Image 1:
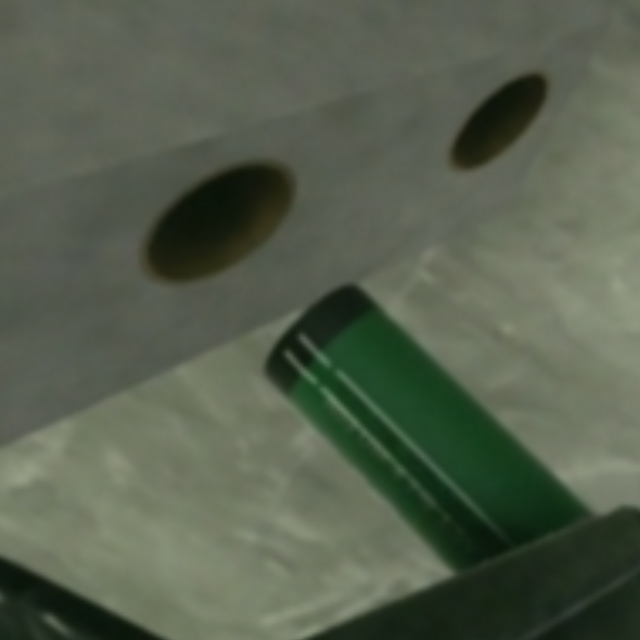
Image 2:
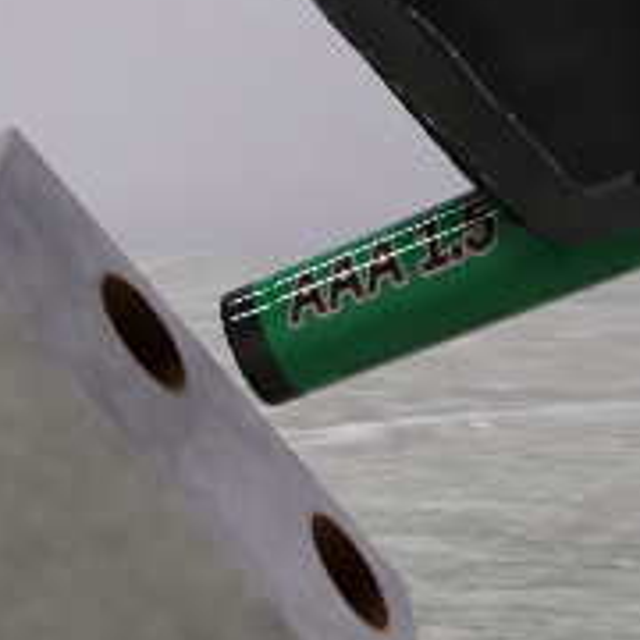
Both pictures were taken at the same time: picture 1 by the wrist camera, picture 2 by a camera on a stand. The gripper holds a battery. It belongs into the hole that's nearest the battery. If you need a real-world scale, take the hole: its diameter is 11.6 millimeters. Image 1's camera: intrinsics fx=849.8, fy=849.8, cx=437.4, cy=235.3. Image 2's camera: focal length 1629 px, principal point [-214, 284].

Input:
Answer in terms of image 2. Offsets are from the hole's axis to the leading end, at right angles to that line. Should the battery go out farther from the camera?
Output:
Yes
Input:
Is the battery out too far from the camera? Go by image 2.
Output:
No
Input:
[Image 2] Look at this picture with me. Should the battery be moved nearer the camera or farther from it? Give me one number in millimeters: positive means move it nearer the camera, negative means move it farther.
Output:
-4.2 mm
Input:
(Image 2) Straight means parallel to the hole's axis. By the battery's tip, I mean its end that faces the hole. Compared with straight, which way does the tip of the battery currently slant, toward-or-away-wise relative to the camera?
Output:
Toward the camera
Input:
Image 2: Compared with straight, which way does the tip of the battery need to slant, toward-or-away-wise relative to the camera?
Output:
Away from the camera
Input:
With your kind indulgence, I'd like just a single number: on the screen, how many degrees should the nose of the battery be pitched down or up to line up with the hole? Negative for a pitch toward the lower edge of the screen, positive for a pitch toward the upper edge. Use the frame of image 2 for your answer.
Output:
-10°
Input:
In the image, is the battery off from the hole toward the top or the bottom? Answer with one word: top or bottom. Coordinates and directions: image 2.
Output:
bottom
